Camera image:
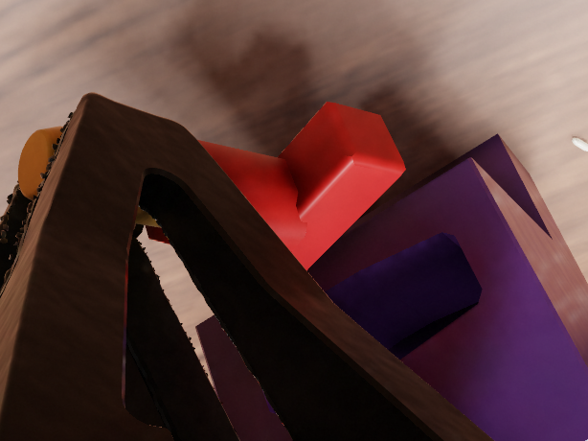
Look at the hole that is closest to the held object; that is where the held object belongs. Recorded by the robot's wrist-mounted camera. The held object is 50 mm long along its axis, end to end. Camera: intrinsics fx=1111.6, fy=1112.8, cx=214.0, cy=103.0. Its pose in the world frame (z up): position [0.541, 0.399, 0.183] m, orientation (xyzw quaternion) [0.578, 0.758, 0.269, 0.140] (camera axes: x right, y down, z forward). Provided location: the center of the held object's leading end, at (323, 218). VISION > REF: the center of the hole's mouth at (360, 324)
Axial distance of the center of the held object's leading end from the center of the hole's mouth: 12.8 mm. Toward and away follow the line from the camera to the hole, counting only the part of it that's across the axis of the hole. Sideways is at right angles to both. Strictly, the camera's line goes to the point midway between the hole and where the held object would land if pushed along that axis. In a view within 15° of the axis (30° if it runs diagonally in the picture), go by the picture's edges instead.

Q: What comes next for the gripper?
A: Swing the held object's tail end 18° toward the top of the picture and 12° nearer to the camera, pivoting on its leading end. Move the held object 10.6 mm toward the bottom of the picture and 8.1 mm nearer to the camera. Then guide it straight in.
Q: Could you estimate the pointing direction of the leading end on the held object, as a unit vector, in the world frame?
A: [0.22, 0.94, -0.27]
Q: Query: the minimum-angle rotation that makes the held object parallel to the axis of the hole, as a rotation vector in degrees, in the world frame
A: [-5, -5, -21]
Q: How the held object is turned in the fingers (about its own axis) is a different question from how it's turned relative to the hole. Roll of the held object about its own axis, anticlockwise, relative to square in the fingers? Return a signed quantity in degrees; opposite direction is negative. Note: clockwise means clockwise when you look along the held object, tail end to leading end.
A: 0
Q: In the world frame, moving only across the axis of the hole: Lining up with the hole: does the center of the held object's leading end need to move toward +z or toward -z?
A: +z
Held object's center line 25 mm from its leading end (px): (191, 193)
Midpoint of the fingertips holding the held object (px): (96, 155)
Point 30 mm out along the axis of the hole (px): (264, 266)
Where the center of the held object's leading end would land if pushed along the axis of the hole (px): (360, 245)
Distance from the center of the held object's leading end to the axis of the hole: 13.3 mm
